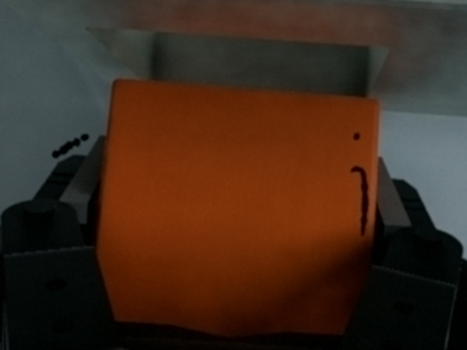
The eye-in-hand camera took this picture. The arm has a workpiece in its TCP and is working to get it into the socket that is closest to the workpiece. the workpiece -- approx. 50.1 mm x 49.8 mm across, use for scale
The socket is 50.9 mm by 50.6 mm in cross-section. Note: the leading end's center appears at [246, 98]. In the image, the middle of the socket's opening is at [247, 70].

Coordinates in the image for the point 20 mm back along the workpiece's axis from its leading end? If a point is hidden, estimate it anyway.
[238, 192]

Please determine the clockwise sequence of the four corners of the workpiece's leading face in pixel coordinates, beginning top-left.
[111, 76], [382, 98], [343, 114], [145, 98]

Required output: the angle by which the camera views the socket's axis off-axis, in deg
78

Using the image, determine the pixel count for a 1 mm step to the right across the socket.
5.1

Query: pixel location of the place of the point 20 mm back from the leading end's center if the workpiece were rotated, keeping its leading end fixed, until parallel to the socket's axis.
[237, 192]

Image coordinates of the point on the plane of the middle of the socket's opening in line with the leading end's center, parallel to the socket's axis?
[247, 85]

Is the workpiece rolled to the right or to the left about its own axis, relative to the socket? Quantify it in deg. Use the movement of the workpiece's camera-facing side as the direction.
6° right

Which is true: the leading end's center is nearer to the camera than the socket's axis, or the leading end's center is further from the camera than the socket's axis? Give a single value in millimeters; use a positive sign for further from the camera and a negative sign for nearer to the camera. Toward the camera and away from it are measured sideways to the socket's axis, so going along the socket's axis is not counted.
16.0

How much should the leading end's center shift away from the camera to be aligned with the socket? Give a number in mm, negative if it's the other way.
-16.0

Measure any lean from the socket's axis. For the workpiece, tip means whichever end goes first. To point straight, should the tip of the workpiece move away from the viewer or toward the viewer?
away

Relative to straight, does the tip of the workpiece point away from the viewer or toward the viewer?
toward

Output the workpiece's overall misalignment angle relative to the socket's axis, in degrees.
5

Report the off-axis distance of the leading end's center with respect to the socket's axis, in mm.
16.0
